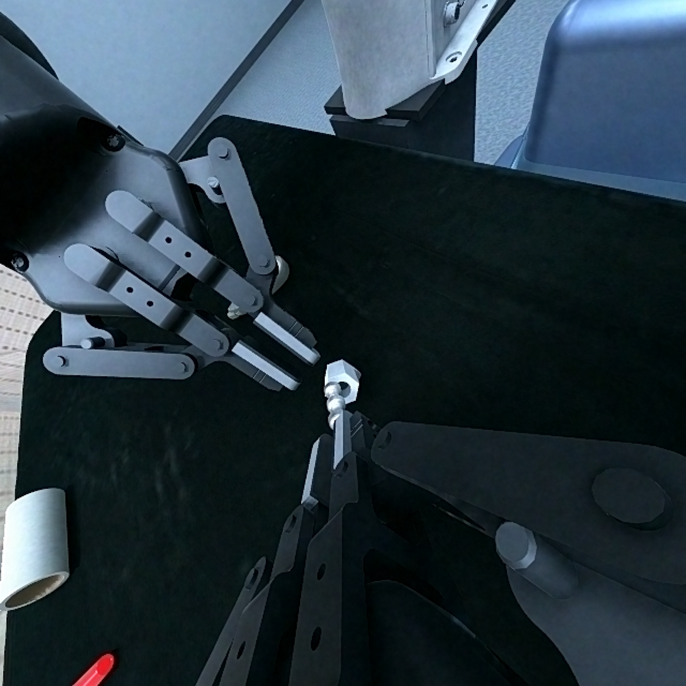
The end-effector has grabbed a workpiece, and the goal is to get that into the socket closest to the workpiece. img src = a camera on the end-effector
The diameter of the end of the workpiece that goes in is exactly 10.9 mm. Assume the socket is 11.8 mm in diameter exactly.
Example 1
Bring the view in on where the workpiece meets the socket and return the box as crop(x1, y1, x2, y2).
crop(270, 350, 380, 460)
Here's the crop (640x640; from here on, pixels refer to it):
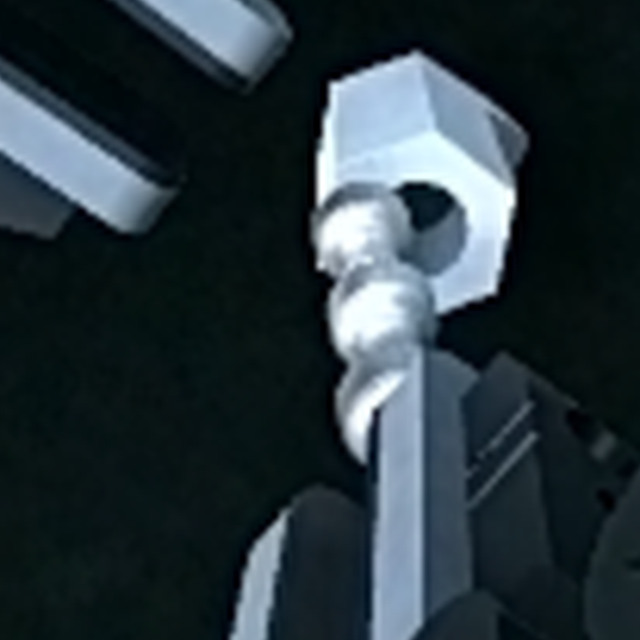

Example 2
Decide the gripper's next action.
Swing the workpiece's back end 4° left and 9° closer to the camera, pivoting on its leading end. Move the workpiece 6.3 mm right and 2.7 mm farther from the camera. Then push it straight in.

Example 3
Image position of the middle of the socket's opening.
[417, 231]

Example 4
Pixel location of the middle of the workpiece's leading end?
[360, 222]

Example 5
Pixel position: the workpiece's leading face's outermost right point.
[408, 214]

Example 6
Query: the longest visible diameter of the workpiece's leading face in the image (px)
98

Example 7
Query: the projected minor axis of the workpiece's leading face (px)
85

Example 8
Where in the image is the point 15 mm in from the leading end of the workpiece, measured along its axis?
[378, 298]

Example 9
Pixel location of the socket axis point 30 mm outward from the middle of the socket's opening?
[439, 355]

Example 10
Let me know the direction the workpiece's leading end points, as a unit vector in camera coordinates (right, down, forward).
[-0.17, -0.35, 0.92]

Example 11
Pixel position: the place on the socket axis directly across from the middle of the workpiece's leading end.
[418, 237]

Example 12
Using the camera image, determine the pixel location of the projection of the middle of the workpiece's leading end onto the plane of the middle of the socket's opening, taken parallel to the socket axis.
[359, 216]

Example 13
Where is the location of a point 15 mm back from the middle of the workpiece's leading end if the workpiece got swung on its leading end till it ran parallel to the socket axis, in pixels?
[364, 279]
